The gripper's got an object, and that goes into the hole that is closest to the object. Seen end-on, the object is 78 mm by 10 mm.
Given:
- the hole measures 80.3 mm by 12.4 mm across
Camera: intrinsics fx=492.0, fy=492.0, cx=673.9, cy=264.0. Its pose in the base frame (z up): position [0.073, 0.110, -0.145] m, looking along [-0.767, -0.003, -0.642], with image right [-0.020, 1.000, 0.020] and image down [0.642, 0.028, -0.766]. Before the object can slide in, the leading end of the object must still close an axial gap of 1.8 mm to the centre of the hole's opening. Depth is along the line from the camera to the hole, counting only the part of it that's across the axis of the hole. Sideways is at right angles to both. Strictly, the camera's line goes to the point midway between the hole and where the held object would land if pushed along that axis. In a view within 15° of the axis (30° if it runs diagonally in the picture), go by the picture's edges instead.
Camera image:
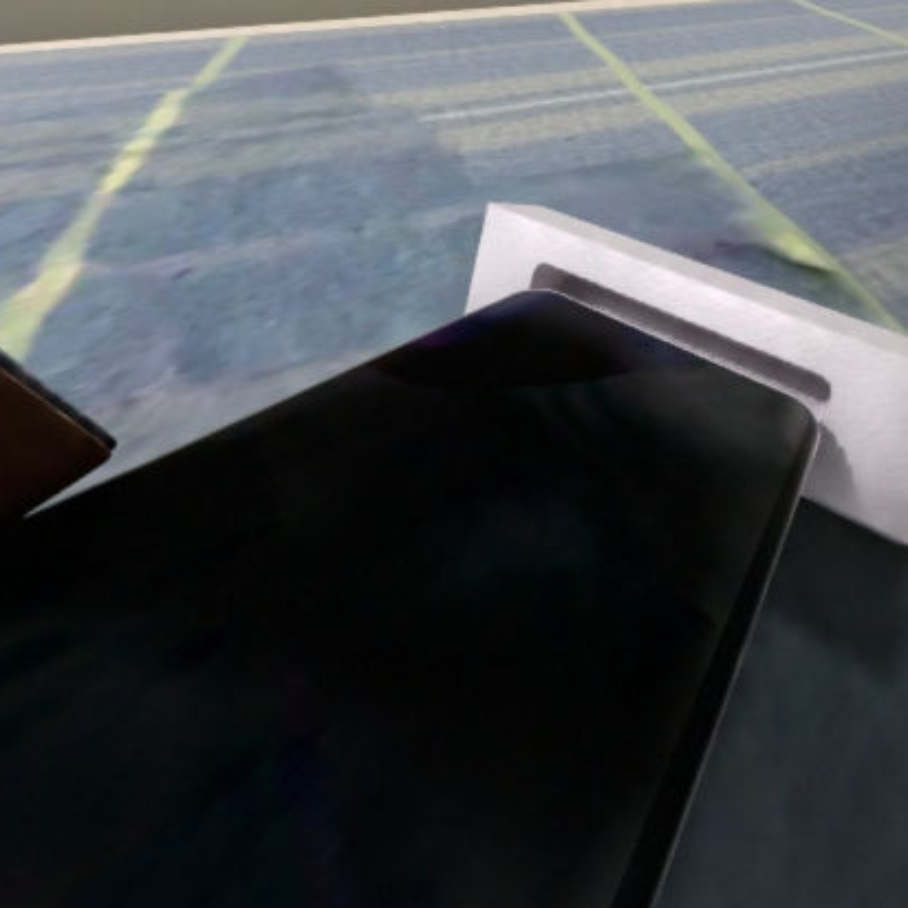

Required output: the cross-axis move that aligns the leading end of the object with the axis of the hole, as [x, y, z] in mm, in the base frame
[-2.1, -1.1, 2.2]
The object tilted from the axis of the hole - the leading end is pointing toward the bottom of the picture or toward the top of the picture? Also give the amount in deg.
up, 9°
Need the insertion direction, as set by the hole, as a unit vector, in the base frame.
[-0.75, 0.39, -0.54]
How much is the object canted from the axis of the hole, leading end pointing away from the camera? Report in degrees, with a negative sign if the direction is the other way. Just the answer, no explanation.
-11
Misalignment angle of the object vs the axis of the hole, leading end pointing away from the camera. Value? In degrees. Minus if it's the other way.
-11
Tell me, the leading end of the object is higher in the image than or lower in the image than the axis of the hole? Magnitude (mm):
lower, 3 mm
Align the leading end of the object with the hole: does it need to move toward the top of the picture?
yes
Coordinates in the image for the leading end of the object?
[662, 351]
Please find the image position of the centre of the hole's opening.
[661, 336]
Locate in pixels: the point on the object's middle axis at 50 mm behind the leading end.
[503, 496]
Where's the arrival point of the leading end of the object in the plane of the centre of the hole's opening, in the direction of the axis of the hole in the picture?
[665, 349]
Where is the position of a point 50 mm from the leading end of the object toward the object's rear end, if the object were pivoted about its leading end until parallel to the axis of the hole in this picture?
[517, 429]
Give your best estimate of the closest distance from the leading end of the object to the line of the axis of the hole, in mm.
3 mm
